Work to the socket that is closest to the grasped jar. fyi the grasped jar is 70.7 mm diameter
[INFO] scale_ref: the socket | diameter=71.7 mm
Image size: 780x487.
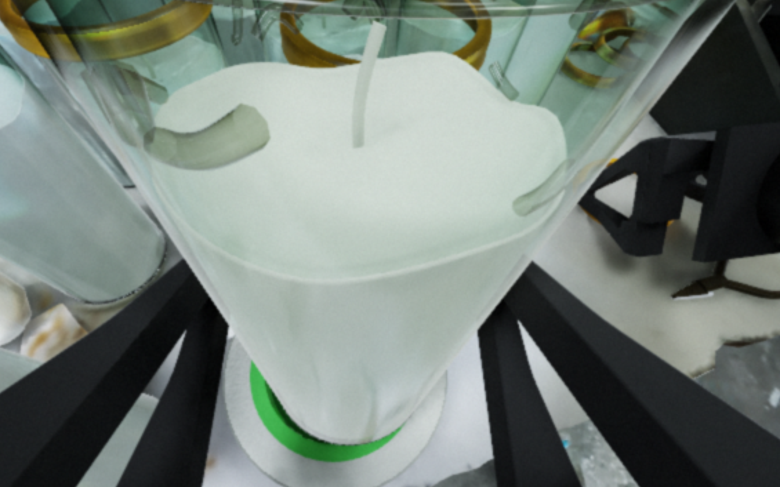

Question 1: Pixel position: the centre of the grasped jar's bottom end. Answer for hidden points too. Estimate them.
(350, 360)
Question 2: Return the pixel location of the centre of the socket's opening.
(336, 363)
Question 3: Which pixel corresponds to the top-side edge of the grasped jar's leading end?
(350, 295)
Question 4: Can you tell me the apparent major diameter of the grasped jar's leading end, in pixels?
153 px
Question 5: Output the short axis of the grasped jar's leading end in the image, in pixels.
149 px
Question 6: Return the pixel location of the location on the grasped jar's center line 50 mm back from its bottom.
(352, 309)
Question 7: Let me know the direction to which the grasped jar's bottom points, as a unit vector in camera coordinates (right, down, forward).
[-0.03, 0.57, 0.82]
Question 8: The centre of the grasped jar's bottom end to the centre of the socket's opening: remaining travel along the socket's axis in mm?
Unclear when looking along the axis: roughly 3 to 21 mm. A look from the side would settle it.
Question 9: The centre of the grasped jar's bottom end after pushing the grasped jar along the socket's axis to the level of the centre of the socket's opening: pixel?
(350, 367)
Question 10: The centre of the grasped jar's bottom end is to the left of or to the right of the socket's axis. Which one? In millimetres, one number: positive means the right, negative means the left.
7.2
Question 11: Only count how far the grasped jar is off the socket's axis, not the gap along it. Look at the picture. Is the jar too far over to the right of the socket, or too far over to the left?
right
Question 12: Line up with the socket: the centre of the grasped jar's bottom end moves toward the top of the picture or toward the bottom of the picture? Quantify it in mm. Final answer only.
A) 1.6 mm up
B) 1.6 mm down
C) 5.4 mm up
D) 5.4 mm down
A
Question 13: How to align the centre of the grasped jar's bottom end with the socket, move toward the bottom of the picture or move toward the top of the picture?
Up
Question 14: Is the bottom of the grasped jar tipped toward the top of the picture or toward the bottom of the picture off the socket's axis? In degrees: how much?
Down, 6 deg
